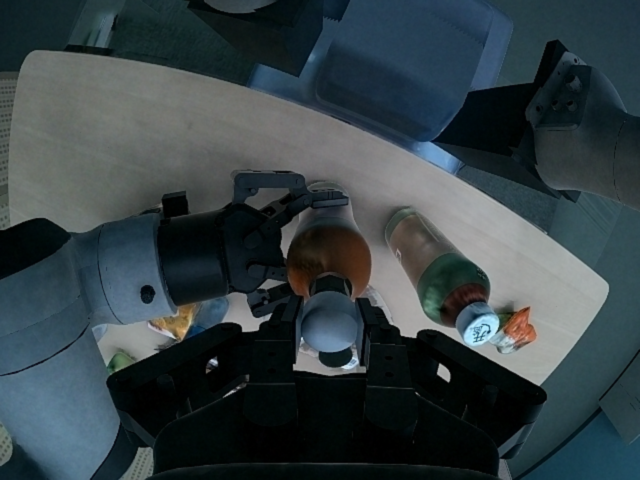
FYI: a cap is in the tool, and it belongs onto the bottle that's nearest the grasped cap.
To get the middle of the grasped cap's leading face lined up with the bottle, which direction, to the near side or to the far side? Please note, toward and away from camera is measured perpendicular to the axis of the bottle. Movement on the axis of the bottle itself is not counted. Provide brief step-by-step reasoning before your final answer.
Leading end at (329, 312), bottle at (330, 303)
Gap along the axis ≈ 13.6 mm
Pushed straight on, it lands at (329, 299)
Its miss has a component of 4.1 px to the near side
Scale that way ≈ 1.38 px/mm
Offset = 4.1 / 1.38 = 3.0 mm
Answer: far side
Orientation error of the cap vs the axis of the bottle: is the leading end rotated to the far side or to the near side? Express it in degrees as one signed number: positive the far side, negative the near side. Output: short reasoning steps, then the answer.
If it were straight, the cap would be seen about 37° from end-on
It's seen about 37° from end-on
Its back end leans 37 - 37 = 0°
Answer: 0
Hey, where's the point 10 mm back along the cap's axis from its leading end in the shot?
(329, 323)
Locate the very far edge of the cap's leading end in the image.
(330, 332)
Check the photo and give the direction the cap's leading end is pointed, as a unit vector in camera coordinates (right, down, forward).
[0.04, -0.38, 0.92]
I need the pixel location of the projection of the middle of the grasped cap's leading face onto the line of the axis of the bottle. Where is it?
(331, 316)
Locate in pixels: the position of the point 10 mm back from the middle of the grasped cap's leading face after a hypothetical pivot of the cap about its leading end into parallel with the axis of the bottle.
(330, 323)
